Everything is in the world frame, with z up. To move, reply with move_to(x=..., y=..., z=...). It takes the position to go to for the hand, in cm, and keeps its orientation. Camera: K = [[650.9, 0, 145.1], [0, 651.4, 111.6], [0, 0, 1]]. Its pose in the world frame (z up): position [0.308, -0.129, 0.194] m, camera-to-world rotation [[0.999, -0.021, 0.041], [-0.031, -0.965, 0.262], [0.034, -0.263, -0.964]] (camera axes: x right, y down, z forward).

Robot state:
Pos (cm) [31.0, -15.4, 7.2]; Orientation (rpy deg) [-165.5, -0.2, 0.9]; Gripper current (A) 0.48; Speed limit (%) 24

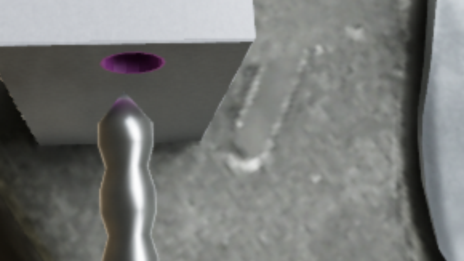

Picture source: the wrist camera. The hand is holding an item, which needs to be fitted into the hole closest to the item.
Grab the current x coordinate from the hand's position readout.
31.0 cm
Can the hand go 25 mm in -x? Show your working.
Now at [31.0, -15.4, 7.2]
Move by [-2.5, 0.0, 0.0]
x: 31.0 - 2.5 = 28.5
y: -15.4 + 0.0 = -15.4
z: 7.2 + 0.0 = 7.2
Answer: move_to(x=28.5, y=-15.4, z=7.2)
